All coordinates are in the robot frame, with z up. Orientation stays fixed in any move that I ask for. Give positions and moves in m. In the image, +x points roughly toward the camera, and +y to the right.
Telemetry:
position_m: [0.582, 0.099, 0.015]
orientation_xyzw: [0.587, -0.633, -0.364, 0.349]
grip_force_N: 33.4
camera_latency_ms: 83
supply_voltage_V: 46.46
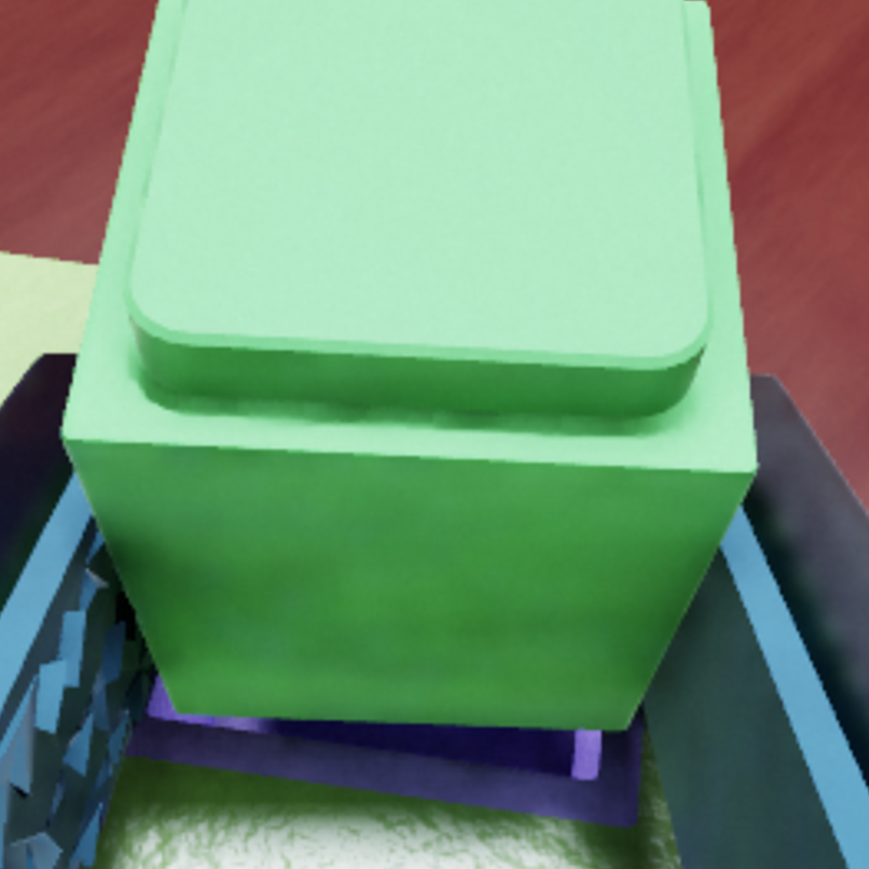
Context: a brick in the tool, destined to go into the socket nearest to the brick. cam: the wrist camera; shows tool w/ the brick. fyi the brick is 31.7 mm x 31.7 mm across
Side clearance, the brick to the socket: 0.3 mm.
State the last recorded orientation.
[0.587, -0.633, -0.364, 0.349]
